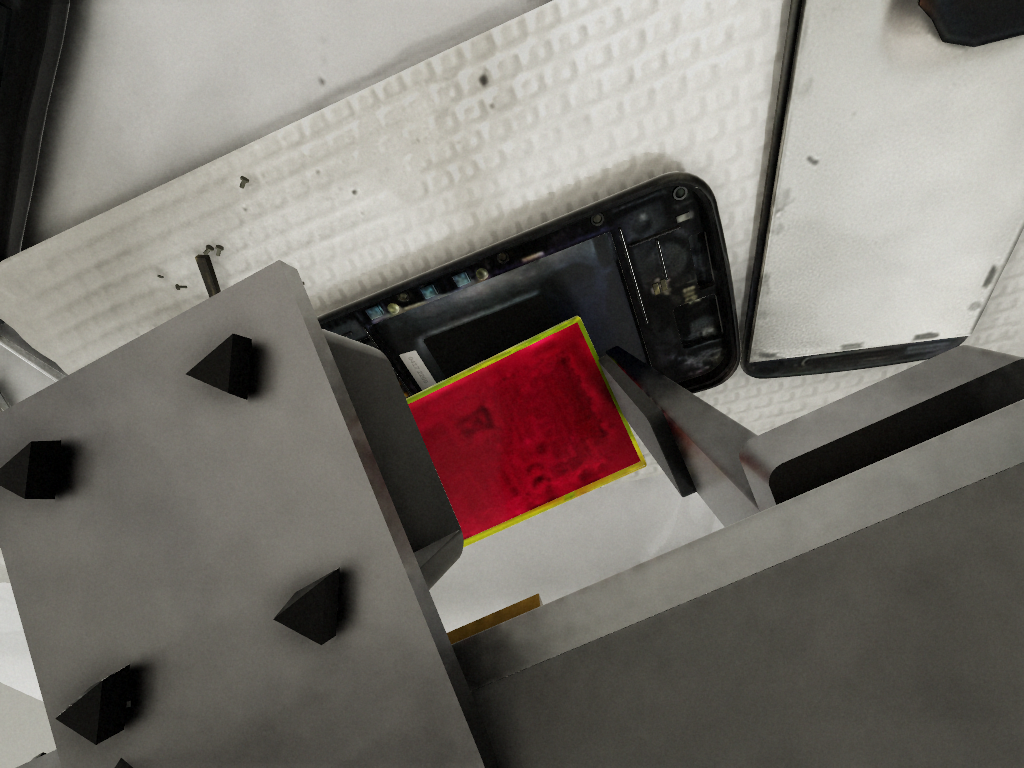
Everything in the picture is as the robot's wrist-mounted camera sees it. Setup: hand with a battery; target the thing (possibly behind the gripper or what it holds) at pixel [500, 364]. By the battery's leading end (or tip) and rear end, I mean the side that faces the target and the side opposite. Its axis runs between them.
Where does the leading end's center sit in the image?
(495, 445)
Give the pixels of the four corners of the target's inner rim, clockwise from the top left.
(254, 351), (709, 165), (744, 377), (375, 483)
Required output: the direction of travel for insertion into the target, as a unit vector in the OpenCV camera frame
[0.02, -0.62, 0.79]
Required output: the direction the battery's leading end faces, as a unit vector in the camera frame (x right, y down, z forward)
[-0.01, -0.26, 0.97]
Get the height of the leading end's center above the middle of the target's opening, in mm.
21.1
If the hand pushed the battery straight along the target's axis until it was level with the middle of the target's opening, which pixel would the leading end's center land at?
(498, 399)
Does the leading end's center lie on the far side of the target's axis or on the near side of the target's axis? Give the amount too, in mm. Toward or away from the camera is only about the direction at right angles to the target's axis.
14.6 mm to the far side
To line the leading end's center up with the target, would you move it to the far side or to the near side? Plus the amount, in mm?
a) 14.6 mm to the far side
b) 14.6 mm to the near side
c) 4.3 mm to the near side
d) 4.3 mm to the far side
b
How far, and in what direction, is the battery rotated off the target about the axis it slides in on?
3 degrees counterclockwise
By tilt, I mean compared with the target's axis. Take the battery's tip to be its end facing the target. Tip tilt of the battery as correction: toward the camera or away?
As correction, the tip should be tilted 23° toward the camera.
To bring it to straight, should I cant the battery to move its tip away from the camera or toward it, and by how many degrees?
Tip toward the camera, 23°
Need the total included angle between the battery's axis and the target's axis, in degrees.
23
